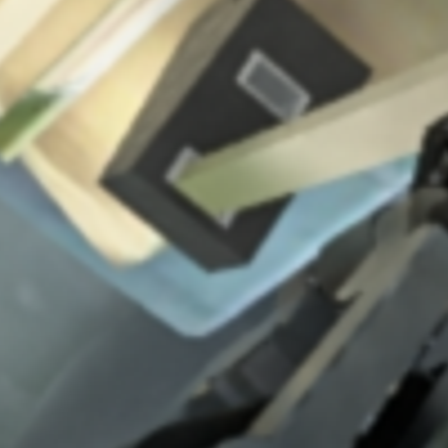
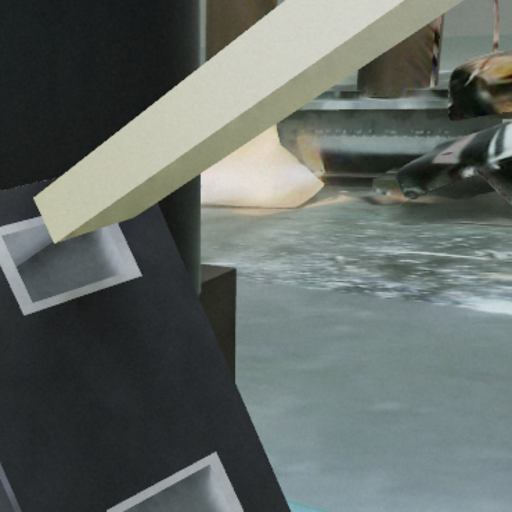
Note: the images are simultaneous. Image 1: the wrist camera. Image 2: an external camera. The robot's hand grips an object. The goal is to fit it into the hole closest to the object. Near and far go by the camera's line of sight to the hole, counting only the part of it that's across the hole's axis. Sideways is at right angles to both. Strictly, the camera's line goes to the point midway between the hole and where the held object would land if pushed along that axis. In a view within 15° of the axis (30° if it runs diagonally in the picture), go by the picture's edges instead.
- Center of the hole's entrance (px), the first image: [206, 186]
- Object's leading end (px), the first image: [197, 191]
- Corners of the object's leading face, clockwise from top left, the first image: [182, 166], [224, 198], [213, 216], [170, 183]
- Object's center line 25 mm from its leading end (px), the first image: [235, 178]
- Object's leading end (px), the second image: [83, 209]
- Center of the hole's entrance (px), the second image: [67, 254]
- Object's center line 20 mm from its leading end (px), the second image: [192, 131]
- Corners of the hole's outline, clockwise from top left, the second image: [1, 235], [100, 208], [128, 271], [30, 303]
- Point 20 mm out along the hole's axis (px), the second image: [171, 185]
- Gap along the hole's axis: 3.8 mm
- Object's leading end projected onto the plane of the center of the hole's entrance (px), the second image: [66, 221]
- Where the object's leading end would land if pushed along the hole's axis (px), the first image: [192, 193]
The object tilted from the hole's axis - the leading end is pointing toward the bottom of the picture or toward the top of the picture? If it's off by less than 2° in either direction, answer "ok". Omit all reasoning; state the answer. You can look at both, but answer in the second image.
ok
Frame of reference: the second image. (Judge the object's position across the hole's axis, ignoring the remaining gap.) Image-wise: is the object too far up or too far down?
Too far up
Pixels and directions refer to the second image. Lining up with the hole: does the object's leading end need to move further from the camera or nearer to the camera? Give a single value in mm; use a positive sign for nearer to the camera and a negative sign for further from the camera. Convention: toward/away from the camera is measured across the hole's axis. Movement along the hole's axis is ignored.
3.0
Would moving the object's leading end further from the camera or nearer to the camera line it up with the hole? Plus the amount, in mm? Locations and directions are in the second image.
Nearer, 3.0 mm
